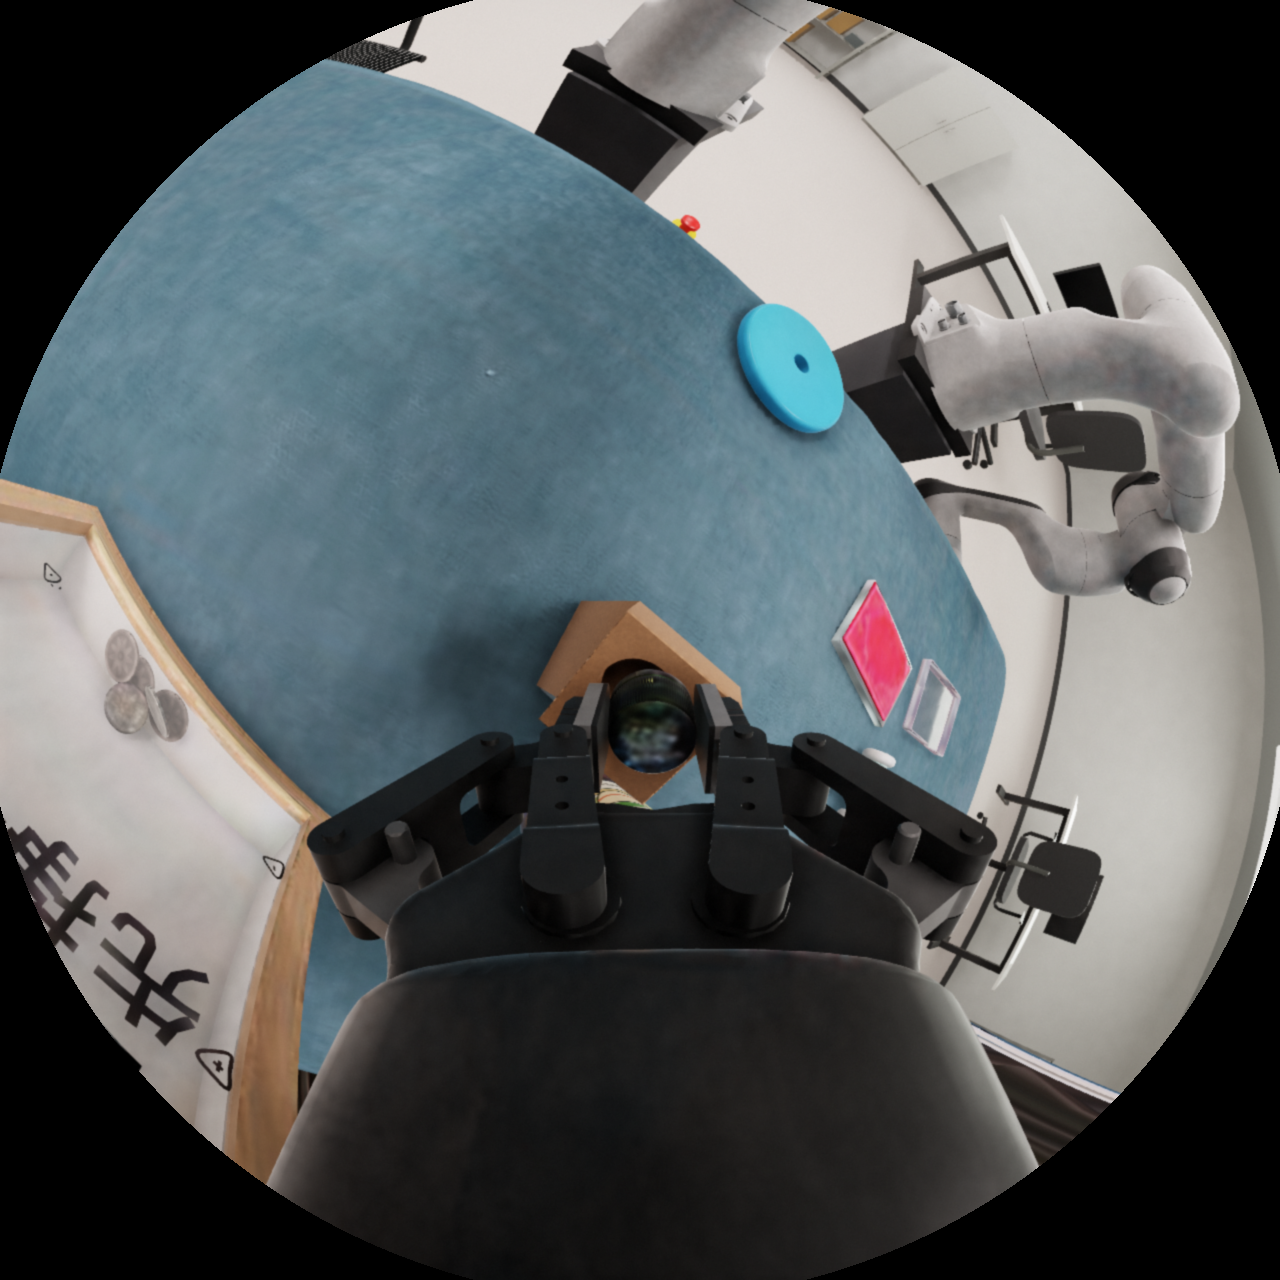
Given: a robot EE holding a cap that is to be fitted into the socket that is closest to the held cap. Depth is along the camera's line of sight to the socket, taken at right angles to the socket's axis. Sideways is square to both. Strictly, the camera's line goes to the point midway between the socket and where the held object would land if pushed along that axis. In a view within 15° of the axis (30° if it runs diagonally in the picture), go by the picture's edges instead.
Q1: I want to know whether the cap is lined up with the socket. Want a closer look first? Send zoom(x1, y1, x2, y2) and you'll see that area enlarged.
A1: zoom(560, 570, 760, 770)
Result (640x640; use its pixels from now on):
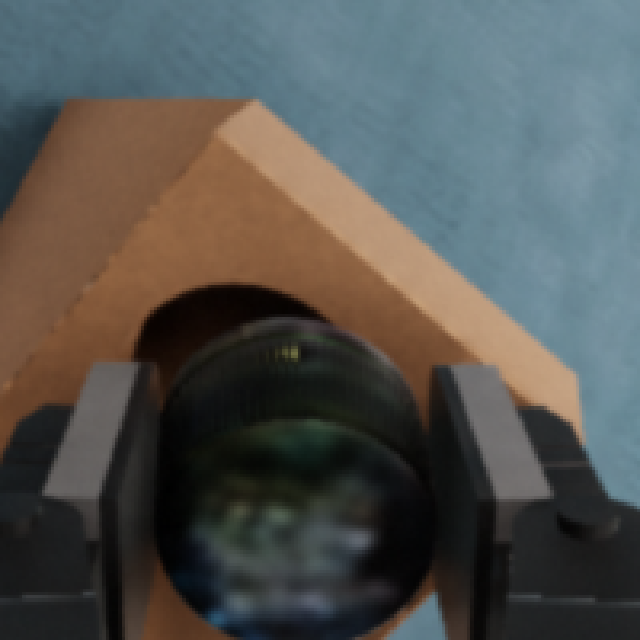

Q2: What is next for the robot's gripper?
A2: Swing the cap's back end 14° left and 7° toward the camera, pivoting on its leading end. Shift the cap 5.5 mm left and 4.6 mm away from the camera. Then push it straight in.
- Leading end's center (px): (291, 434)
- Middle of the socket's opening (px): (241, 425)
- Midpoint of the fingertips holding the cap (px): (294, 470)
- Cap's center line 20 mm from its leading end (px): (297, 541)
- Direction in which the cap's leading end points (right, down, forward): [-0.01, -0.42, 0.91]
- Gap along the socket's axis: 6.9 mm
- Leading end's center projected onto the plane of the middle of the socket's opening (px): (300, 413)
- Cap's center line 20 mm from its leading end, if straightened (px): (260, 503)
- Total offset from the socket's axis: 7.2 mm
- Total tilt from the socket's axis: 16°
